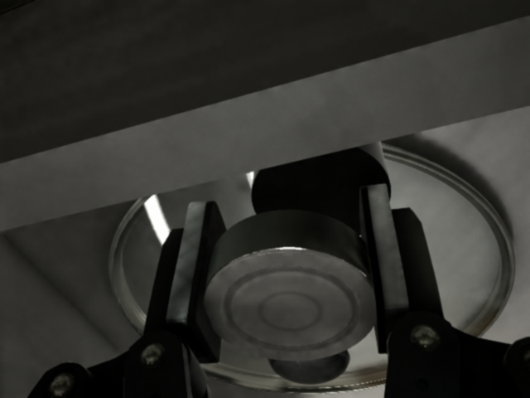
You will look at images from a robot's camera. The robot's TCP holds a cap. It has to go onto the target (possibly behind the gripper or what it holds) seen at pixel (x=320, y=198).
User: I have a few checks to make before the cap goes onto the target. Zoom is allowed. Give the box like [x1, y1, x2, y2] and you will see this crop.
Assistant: [120, 90, 420, 390]
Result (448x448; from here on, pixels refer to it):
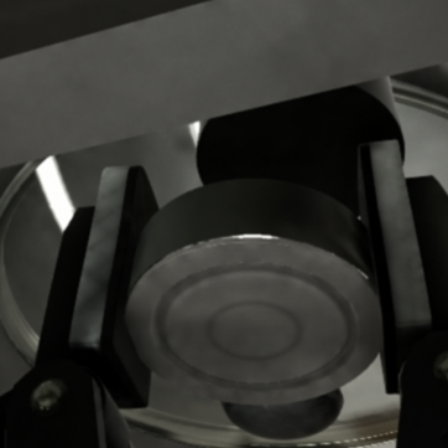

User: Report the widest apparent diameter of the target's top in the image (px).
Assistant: 210

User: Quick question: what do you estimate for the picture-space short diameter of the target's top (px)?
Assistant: 155

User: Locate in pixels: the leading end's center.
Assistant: x=254, y=269

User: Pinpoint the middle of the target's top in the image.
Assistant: x=299, y=161

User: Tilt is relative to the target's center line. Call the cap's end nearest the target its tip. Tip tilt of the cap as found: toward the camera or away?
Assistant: As found, the tip is tilted 2° away from the camera.

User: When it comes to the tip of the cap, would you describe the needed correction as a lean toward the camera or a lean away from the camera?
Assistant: Toward

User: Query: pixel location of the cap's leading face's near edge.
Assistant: x=249, y=178

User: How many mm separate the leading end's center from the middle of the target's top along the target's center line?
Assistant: 26.1 mm

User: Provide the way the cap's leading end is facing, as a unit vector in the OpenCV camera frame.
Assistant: [0.05, -0.64, 0.77]

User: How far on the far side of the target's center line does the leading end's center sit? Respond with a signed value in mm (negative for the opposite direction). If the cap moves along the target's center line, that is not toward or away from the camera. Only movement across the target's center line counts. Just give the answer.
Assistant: 0.2

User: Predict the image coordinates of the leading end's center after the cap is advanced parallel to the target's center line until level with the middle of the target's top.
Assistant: x=255, y=163
